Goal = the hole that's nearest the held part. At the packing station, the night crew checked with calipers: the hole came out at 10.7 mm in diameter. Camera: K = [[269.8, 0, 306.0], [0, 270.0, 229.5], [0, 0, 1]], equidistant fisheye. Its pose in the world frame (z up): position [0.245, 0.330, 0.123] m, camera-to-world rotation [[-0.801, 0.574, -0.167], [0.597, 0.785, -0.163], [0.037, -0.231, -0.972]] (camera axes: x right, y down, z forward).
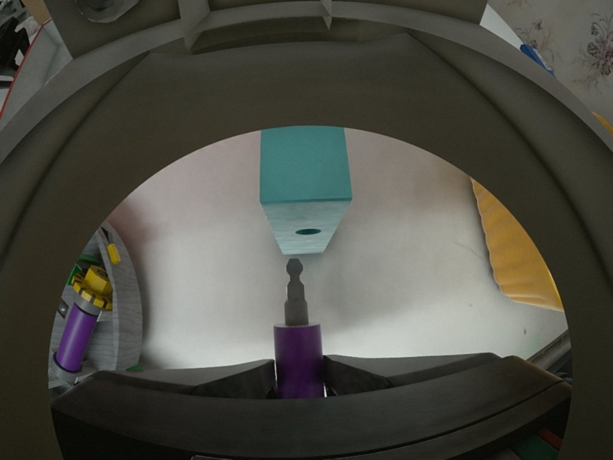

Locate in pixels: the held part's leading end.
(293, 258)

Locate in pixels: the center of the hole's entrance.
(308, 231)

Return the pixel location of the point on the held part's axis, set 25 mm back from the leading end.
(296, 324)

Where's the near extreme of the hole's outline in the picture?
(308, 228)

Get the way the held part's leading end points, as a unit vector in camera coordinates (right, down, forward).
[-0.05, -0.97, 0.23]

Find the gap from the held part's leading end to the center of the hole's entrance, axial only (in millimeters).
11.1 mm

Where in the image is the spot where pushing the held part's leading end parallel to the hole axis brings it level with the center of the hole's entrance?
(292, 230)

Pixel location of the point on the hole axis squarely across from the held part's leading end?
(309, 259)

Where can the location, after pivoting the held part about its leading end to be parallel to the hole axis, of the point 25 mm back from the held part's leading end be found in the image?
(296, 324)

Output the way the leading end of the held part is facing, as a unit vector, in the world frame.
[-0.55, -0.83, 0.00]

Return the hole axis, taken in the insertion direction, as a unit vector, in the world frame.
[-0.56, -0.83, 0.00]

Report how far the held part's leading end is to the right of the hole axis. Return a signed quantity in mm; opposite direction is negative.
-6.3
